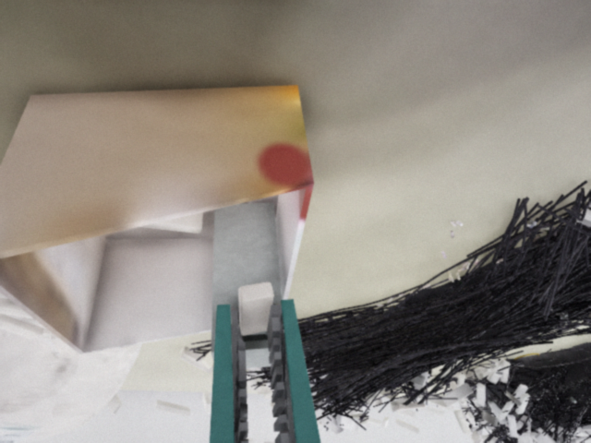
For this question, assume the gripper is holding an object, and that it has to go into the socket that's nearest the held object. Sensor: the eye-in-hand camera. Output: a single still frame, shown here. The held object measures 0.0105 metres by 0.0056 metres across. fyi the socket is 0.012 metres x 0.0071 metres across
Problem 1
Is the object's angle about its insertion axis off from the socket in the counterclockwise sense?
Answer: Yes.
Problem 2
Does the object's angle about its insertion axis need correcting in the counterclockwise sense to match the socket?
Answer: No.
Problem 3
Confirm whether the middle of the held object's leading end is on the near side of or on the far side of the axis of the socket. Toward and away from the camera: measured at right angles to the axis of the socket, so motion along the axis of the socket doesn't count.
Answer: far side
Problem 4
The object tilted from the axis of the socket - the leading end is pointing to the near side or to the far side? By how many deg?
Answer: 1° to the near side
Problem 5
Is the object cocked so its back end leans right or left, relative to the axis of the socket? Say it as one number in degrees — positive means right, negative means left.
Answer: 1
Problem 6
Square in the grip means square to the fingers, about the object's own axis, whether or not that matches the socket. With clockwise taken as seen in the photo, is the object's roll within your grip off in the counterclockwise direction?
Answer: Yes
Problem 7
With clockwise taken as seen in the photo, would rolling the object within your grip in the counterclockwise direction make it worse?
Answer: Yes
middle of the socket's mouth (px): (253, 331)
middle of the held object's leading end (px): (254, 326)
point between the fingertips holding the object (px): (255, 317)
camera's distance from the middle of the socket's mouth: 15.1 cm
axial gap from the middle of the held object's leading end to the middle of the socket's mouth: 1 mm
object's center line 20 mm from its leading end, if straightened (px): (254, 307)
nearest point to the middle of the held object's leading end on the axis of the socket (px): (253, 330)
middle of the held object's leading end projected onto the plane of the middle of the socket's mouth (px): (254, 327)
